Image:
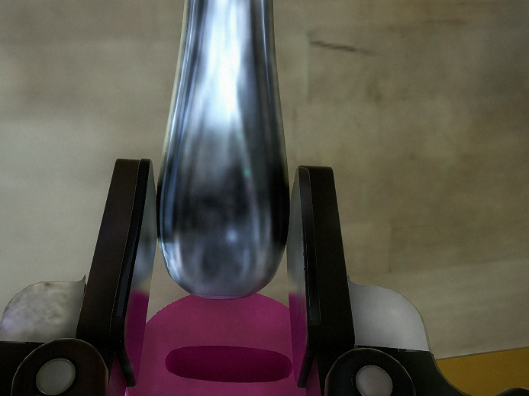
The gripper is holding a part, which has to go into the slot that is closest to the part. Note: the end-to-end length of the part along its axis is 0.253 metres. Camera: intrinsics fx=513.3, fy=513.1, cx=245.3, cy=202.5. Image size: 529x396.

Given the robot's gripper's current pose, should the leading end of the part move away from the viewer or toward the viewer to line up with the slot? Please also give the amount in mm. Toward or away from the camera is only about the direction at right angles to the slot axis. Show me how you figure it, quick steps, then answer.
Leading end at [220, 297], slot at [229, 363]
Gap along the axis ≈ 22.3 mm
Pushed straight in, it lands at [217, 356]
Its miss has a component of 6.5 px away from the viewer
Scale that way ≈ 3.31 px/mm
Offset = 6.5 / 3.31 = 2.0 mm
=> 2.0 mm toward

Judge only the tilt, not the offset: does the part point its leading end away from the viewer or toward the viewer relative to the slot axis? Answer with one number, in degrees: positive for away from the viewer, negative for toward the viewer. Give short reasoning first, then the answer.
If it were straight, the part would be seen about 42° from end-on
It's seen about 51° from end-on
Its back end leans 51 - 42 = 9° away from the viewer, so its leading end points toward the viewer
=> -9

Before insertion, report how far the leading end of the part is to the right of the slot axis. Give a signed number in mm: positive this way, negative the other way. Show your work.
Leading end at [220, 297], slot at [229, 363]
Gap along the axis ≈ 22.3 mm
Pushed straight in, it lands at [217, 356]
Its miss has a component of 12.4 px to the left
Scale that way ≈ 3.9 px/mm
Offset = 12.4 / 3.9 = 3.2 mm
=> -3.2

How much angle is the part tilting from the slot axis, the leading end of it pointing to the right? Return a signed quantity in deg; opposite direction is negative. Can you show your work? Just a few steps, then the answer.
Leading end at [220, 297]
50 mm back along its center line: [227, 84]
If it were straight, that would be at [229, 100]
The difference has a component of 3.8 px to the left
At about 5.58 px/mm, that's 3.8 / 5.58 = 0.7 mm
Its back end leans asin(0.7 / 50) = 1° that way, so its leading end points to the right
=> 1

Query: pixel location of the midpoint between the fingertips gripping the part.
[223, 193]

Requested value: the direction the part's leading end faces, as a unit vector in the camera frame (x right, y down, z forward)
[-0.05, 0.88, 0.48]

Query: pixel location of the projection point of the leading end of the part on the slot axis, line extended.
[233, 304]
